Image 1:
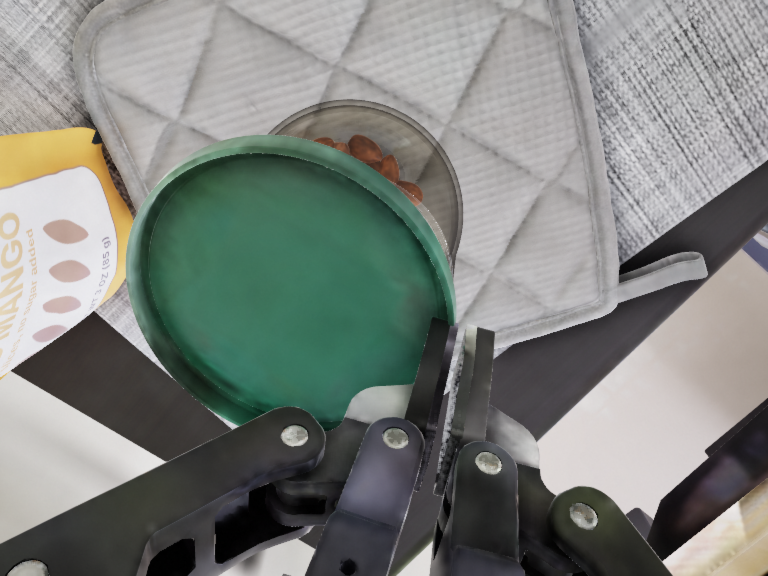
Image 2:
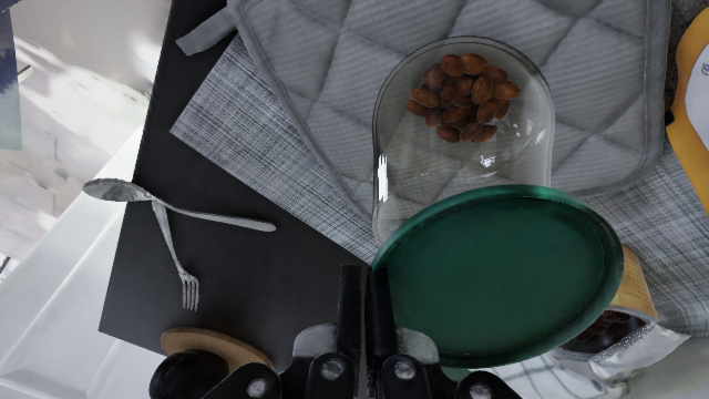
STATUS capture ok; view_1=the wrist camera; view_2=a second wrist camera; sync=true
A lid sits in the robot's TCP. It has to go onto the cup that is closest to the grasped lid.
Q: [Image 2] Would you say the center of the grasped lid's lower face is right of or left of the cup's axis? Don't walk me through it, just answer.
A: right

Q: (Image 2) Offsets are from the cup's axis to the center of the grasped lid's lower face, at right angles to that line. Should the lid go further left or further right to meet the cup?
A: left
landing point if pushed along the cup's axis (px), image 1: [300, 273]
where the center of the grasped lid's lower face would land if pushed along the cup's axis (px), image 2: [484, 240]
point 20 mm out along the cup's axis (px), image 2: [455, 275]
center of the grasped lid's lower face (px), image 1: [290, 301]
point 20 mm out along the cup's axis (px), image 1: [333, 309]
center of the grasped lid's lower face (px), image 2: [486, 285]
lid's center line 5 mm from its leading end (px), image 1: [284, 311]
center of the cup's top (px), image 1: [338, 282]

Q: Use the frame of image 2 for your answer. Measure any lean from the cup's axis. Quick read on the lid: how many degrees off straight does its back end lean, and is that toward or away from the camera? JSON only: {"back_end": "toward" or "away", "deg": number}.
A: {"back_end": "toward", "deg": 8}

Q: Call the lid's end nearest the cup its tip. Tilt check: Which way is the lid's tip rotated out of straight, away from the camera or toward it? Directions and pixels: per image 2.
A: The tip is rotated 8° away from the camera.

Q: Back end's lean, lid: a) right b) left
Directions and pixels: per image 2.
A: a

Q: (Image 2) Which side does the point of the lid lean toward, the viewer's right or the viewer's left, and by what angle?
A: The viewer's left, 13°

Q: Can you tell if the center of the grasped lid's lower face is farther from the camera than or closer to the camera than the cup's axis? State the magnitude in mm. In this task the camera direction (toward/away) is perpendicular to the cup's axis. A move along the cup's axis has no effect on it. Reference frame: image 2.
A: farther, 3.6 mm

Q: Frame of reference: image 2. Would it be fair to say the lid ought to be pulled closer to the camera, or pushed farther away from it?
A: pulled
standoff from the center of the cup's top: 21.2 mm
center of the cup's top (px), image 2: [456, 234]
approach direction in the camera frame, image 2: [0.18, -0.72, 0.67]
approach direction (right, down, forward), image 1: [0.00, -0.38, 0.93]
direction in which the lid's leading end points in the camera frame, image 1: [0.21, -0.51, 0.83]
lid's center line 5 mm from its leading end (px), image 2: [489, 295]

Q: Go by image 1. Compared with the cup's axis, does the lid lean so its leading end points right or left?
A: right

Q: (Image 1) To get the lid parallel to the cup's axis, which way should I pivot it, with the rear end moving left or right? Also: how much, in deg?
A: right, 9°
